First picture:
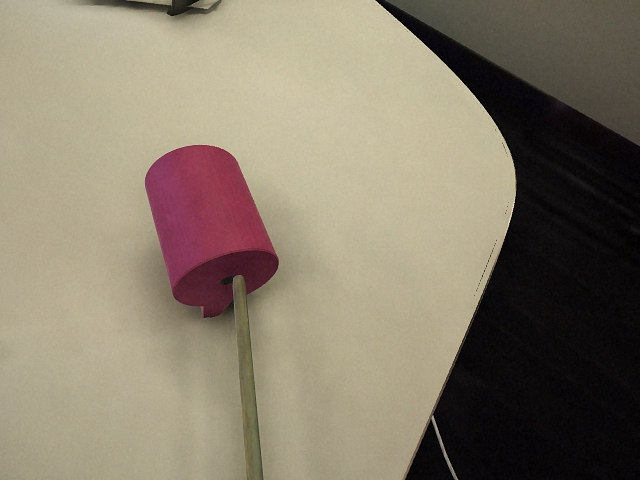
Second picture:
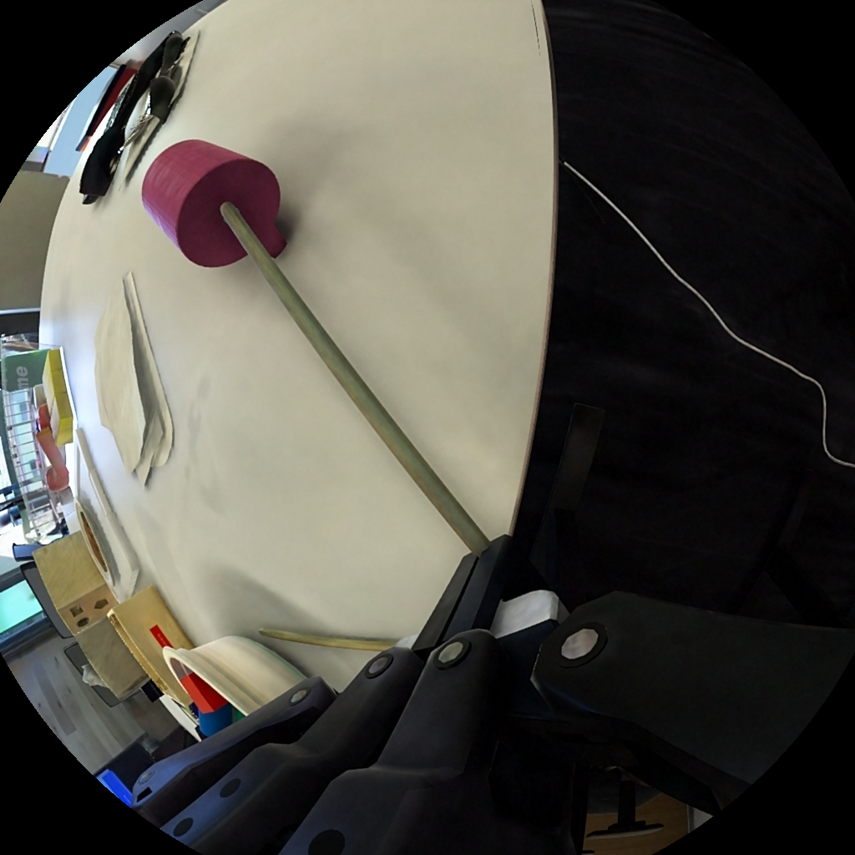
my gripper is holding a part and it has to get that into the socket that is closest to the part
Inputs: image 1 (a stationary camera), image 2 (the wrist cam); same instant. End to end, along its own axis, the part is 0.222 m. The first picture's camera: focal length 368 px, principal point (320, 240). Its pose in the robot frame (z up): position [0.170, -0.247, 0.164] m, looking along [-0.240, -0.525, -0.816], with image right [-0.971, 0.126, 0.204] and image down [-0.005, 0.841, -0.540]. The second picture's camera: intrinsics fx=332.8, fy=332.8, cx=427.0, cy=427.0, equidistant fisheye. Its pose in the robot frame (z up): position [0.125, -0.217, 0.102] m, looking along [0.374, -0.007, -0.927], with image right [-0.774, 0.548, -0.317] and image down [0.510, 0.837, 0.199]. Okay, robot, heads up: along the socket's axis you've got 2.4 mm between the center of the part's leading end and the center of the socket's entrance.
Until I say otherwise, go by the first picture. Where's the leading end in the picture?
(238, 276)
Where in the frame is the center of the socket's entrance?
(229, 280)
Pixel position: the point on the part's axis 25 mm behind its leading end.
(243, 344)
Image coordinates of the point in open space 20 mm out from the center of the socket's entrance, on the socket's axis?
(245, 328)
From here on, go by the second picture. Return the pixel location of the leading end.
(225, 205)
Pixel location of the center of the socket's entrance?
(231, 215)
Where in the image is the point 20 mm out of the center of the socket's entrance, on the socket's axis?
(259, 235)
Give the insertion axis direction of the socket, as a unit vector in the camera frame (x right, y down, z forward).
[-0.75, -0.66, 0.11]
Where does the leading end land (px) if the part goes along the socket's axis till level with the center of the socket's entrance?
(222, 203)
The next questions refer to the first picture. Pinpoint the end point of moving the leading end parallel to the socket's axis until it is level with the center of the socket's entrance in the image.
(236, 271)
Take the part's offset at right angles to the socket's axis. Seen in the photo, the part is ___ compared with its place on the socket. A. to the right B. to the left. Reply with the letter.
A
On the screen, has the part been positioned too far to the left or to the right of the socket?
It has been positioned too far to the right.
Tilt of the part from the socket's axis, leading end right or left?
right
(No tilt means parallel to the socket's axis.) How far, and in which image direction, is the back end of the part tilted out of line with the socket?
13° to the left
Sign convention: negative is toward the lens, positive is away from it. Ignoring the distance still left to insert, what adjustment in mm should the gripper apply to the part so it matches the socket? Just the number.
5.5
